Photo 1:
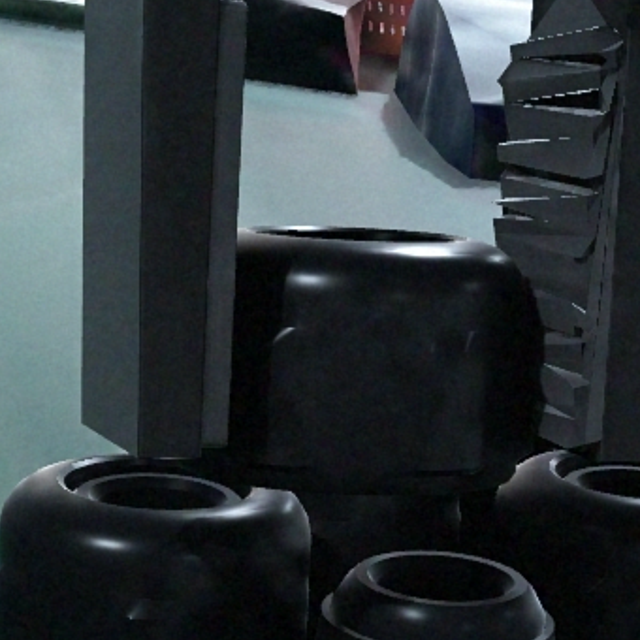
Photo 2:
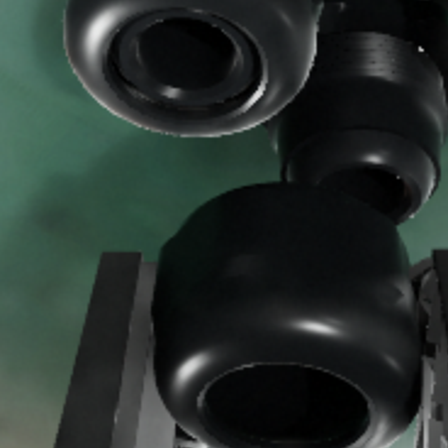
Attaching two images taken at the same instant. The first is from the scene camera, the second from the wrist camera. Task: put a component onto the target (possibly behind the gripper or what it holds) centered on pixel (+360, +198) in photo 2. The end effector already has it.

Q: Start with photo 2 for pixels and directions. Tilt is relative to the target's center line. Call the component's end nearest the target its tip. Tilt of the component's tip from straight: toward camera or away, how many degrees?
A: Away, 7°
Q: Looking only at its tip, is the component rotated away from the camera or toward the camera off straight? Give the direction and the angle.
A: Away from the camera, 7°
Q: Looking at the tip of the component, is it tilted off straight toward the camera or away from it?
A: Away
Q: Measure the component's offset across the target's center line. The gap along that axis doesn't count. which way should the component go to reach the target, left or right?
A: right
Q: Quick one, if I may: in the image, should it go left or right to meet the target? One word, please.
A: right
